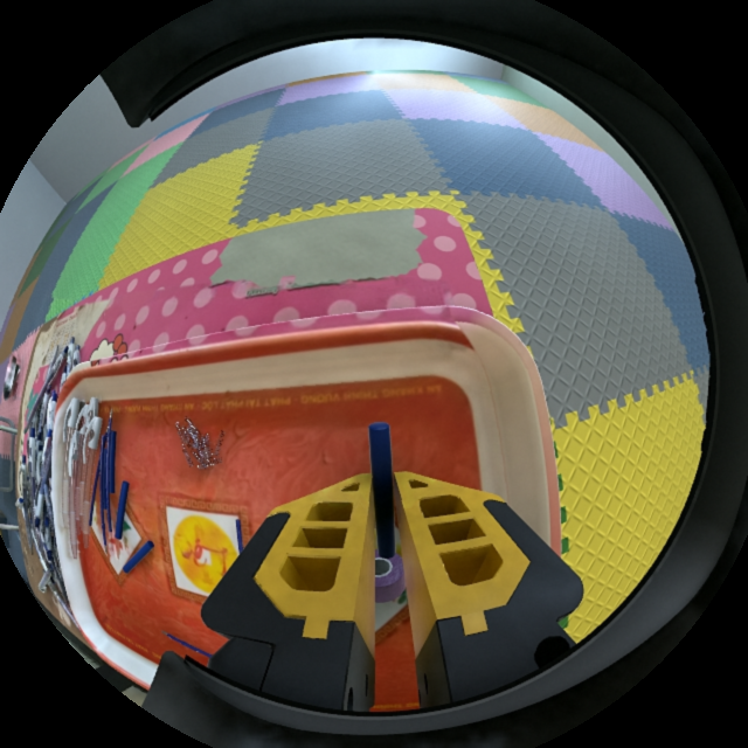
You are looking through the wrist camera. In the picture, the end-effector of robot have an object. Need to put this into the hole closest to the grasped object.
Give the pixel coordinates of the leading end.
(386, 553)

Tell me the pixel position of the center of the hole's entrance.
(379, 567)

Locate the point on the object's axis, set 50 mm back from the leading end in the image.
(379, 439)

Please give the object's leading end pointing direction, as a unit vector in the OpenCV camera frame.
[0.06, 0.98, 0.17]

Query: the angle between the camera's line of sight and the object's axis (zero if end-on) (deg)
44°

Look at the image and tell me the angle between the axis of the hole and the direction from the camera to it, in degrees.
38°

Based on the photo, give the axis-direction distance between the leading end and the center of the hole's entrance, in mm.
20.9 mm

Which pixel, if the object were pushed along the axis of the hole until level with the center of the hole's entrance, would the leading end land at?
(390, 582)

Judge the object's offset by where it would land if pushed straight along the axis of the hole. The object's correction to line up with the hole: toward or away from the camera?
Away

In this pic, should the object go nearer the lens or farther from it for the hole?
Farther

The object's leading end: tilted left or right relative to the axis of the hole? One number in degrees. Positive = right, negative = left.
-2

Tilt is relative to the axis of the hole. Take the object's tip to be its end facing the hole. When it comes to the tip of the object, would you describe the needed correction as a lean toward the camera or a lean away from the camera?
Away

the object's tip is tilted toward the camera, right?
yes
